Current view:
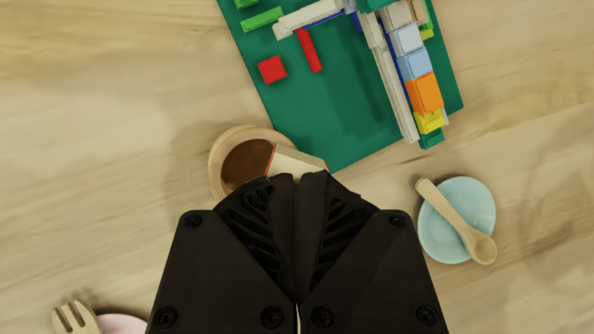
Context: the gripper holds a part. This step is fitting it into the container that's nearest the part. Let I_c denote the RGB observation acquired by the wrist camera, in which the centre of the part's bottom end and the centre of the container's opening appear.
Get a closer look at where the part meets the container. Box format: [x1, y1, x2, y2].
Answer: [160, 30, 360, 230]
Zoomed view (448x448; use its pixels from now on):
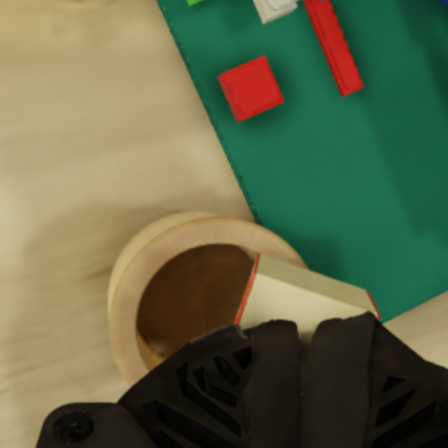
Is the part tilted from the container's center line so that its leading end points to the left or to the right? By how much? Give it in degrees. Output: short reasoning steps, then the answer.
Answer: Leading end at (295, 323)
10 mm back along its center line: (295, 332)
If it were straight, that would be at (304, 329)
The difference has a component of 8.7 px to the left
At about 3.91 px/mm, that's 8.7 / 3.91 = 2.2 mm
Its rear end leans asin(2.2 / 10) = 13° that way, so its leading end points to the right
=> Right, 13°
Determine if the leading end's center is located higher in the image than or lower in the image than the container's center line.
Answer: Higher
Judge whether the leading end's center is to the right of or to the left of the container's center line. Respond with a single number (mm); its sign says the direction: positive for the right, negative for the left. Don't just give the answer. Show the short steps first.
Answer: Leading end at (295, 323), container at (219, 325)
Gap along the axis ≈ 13.1 mm
Pushed straight in, it lands at (284, 315)
Its miss has a component of 64.9 px to the right
Scale that way ≈ 3.6 px/mm
Offset = 64.9 / 3.6 = 18.0 mm
=> 18.0
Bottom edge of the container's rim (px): (220, 404)
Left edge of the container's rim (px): (135, 328)
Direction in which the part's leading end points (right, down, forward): [-0.02, -0.21, 0.98]
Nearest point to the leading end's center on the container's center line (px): (226, 333)
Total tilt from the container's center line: 13°
